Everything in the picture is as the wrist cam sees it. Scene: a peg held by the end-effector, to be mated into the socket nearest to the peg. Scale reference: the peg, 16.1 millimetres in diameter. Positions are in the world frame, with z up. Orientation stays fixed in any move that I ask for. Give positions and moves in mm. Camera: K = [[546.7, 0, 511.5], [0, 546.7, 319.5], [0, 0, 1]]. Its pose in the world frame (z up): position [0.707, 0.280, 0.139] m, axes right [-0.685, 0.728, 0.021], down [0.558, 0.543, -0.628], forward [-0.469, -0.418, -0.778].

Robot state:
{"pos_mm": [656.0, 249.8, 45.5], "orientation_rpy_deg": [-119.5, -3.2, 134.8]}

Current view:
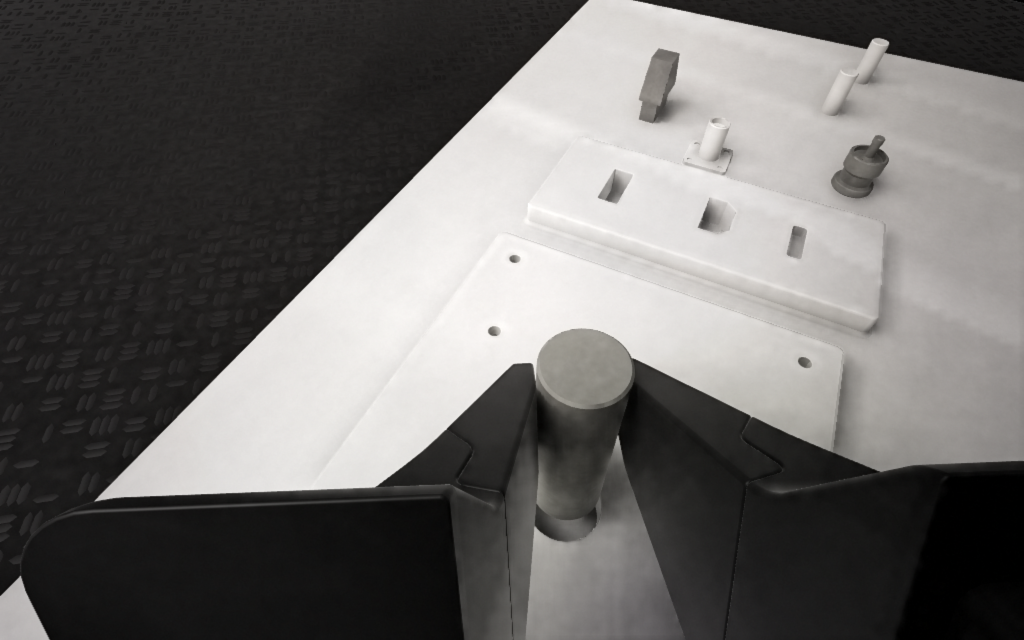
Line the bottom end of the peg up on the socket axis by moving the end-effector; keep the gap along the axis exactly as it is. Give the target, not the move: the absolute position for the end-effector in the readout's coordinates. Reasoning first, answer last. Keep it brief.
Now at [656.0, 249.8, 45.5]
Move by [2.7, 2.0, 0.0]
x: 656.0 + 2.7 = 658.7
y: 249.8 + 2.0 = 251.8
z: 45.5 + 0.0 = 45.5
Answer: [658.7, 251.8, 45.5]
